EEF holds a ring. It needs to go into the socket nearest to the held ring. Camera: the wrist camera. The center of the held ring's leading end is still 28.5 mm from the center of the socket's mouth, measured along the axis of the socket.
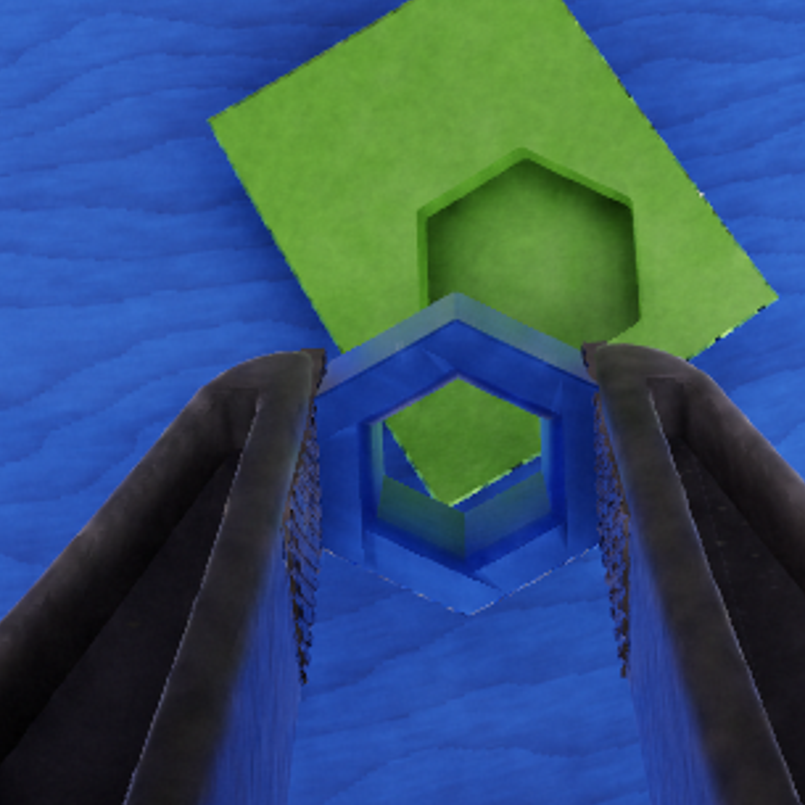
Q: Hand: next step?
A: Tilt the ring's rear end 6° left and 14° up in the image, pivoting on its leading end. Move the ring 3.4 mm right and 15.8 mm up in the image. Then guide it straight in.
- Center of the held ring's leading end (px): (461, 429)
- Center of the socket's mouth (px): (527, 266)
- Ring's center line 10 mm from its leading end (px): (461, 465)
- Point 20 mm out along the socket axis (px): (512, 246)
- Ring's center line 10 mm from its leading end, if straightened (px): (445, 433)
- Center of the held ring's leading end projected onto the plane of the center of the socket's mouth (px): (493, 419)
